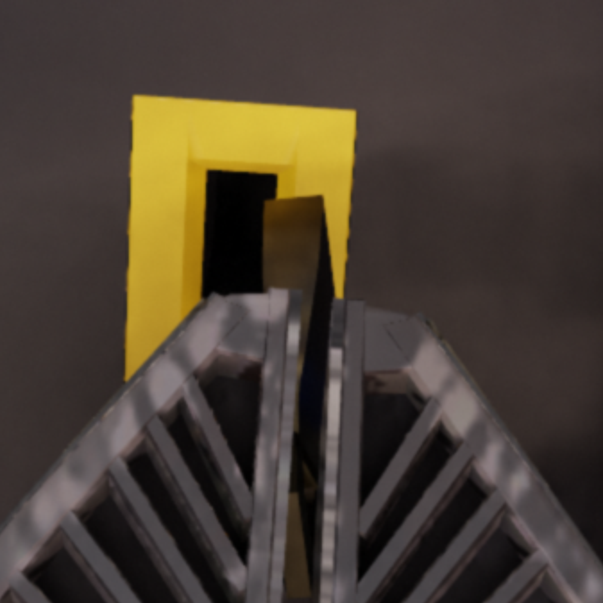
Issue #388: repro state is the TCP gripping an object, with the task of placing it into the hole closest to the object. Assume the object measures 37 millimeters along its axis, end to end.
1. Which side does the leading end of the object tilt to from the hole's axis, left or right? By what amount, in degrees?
1° left

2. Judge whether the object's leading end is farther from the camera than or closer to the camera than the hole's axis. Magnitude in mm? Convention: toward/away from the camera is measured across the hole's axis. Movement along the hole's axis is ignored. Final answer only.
5.4 mm closer

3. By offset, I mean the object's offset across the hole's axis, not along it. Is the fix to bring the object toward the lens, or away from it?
Away from the lens, 5.4 mm.

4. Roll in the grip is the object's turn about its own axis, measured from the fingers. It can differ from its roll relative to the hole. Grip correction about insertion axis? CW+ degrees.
+10°

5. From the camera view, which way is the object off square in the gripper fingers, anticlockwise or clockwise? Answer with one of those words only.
anticlockwise

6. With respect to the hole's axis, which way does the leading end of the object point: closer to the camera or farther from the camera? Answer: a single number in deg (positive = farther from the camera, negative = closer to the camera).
0

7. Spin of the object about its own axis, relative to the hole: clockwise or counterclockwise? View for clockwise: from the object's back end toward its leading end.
counterclockwise

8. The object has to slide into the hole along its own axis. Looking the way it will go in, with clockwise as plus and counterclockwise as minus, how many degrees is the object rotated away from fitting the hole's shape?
-10°

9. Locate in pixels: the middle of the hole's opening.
(237, 250)

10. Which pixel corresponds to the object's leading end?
(302, 266)

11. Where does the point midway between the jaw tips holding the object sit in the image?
(309, 378)

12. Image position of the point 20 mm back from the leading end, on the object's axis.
(297, 398)

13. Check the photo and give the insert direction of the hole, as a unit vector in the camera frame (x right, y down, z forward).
[0.05, -0.35, 0.94]

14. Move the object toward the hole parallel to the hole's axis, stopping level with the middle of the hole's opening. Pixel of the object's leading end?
(308, 198)
